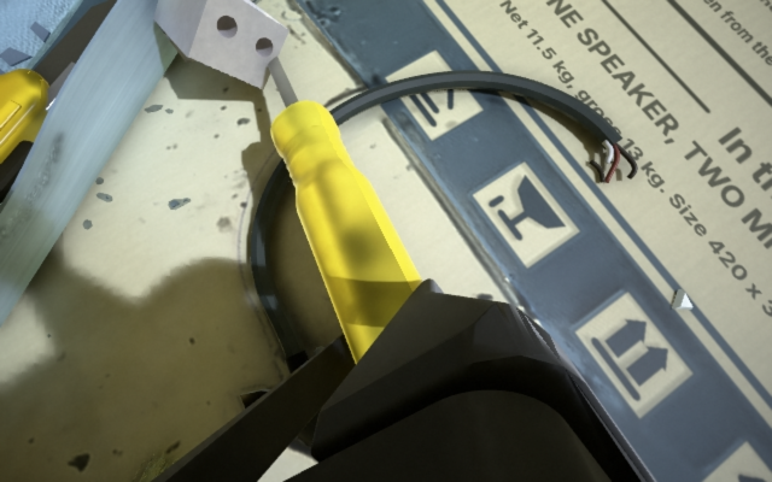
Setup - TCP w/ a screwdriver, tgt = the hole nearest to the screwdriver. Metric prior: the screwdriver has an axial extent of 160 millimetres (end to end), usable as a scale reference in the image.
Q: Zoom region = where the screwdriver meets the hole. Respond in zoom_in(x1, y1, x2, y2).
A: zoom_in(220, 0, 350, 130)
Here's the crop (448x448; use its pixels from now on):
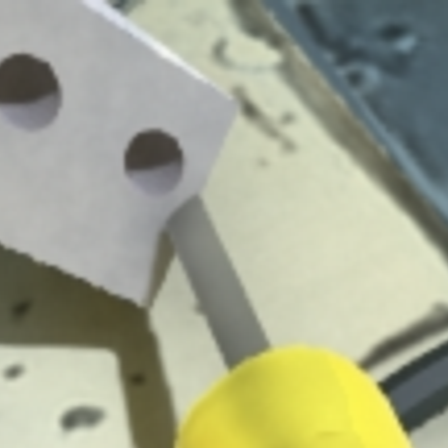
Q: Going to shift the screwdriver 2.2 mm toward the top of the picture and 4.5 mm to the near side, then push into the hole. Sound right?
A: No. Tilt the screwdriver's back end 15° toward the top of the picture and 3° to the far side, pivoting on its leading end. Then make that move, and push it straight in.
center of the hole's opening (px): (154, 163)
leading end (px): (181, 208)
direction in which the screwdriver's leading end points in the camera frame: [-0.41, -0.81, 0.42]
